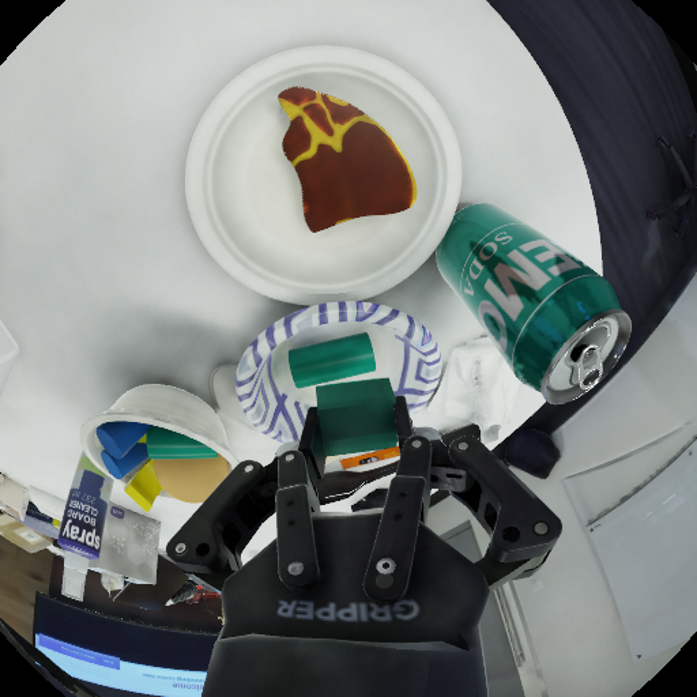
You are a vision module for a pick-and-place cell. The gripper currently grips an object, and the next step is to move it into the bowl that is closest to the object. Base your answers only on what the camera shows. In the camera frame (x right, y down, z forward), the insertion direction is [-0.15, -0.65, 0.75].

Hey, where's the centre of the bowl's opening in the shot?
(343, 394)
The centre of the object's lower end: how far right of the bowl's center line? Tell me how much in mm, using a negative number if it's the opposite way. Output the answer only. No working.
5
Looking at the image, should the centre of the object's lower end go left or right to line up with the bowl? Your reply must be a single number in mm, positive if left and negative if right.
5
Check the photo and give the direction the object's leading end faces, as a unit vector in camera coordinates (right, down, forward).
[-0.14, -0.64, 0.75]
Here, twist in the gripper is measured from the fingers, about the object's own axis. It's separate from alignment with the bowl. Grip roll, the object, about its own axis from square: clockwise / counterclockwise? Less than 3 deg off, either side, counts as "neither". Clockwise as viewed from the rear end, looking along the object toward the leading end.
Clockwise
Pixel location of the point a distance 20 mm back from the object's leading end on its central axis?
(355, 416)
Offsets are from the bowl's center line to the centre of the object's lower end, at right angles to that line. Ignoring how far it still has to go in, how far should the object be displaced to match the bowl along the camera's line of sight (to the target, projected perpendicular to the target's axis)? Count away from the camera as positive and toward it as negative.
+28 mm
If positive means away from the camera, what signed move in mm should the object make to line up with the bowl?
+28 mm
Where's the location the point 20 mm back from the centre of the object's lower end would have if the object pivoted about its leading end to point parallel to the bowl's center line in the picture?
(356, 416)
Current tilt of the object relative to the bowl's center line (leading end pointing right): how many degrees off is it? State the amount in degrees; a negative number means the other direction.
1.0
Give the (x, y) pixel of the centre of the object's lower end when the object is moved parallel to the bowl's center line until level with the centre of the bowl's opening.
(345, 365)
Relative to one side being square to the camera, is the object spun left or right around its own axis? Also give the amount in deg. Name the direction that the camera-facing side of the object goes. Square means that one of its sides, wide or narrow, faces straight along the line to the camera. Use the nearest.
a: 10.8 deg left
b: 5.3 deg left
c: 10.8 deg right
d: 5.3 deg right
d
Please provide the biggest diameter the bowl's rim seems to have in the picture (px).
177
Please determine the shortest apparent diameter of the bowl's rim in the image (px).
118
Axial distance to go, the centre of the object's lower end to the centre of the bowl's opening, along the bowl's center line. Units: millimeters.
22 mm
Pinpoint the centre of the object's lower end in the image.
(350, 390)
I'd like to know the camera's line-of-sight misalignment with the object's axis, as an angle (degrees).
48.8
